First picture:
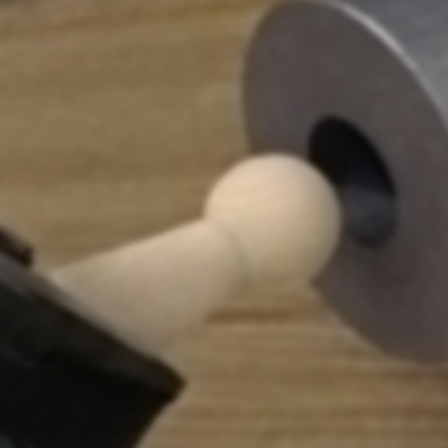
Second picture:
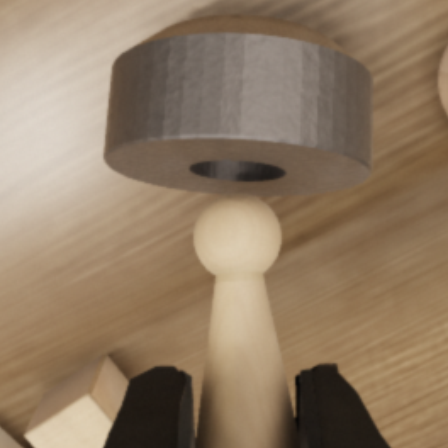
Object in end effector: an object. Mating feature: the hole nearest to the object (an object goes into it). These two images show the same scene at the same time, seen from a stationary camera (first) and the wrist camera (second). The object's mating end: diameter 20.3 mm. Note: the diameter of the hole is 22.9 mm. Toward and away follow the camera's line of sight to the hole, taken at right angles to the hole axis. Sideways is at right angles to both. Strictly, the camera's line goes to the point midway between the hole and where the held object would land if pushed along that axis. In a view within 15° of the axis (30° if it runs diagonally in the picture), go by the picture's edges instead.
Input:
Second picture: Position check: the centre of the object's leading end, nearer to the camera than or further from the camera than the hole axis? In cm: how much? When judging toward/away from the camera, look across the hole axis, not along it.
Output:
Nearer, 0.1 cm
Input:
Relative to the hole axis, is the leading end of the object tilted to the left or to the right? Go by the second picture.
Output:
Left
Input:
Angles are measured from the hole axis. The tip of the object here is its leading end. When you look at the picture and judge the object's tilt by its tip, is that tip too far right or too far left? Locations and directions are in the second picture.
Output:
The tip is too far left.
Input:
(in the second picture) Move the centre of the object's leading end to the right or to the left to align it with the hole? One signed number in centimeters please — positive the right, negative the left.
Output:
0.0
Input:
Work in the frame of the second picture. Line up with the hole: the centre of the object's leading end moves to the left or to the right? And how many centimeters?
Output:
0.0 cm
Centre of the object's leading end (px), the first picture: (322, 193)
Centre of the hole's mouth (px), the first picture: (351, 182)
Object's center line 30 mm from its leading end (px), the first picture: (159, 289)
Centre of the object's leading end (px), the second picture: (235, 194)
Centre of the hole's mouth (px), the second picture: (237, 171)
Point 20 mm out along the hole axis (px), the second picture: (233, 256)
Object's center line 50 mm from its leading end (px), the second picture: (245, 410)
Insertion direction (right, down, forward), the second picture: [0.05, -0.97, 0.23]
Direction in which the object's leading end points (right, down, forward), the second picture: [-0.05, -0.97, 0.24]
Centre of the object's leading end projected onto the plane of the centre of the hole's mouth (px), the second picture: (236, 170)
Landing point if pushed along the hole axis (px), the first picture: (350, 179)
